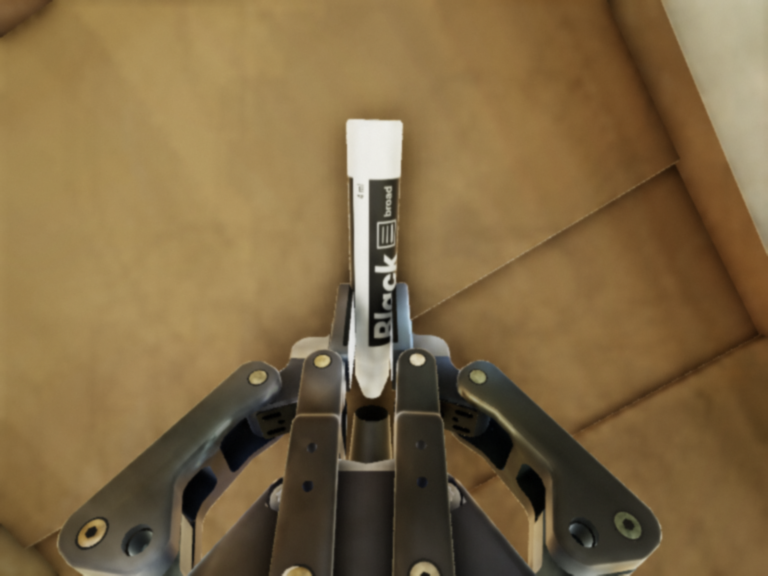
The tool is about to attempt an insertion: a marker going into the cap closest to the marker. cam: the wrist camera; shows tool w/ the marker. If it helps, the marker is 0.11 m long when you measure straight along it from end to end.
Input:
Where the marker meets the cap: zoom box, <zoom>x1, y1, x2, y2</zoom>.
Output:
<zoom>290, 270, 460, 440</zoom>
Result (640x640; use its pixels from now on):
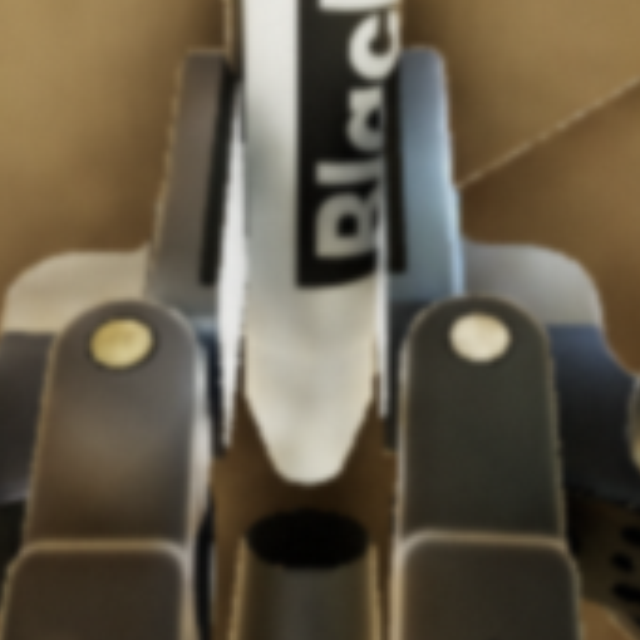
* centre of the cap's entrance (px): x=307, y=540
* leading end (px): x=308, y=460
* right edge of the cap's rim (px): x=371, y=541
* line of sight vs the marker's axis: 52 degrees
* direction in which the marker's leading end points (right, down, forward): [-0.02, 0.92, 0.40]
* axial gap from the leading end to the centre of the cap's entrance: 0.89 cm
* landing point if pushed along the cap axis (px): x=306, y=532
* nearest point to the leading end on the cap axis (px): x=309, y=468
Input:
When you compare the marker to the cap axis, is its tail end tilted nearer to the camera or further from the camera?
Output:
nearer
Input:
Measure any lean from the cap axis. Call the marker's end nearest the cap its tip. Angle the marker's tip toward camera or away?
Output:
toward
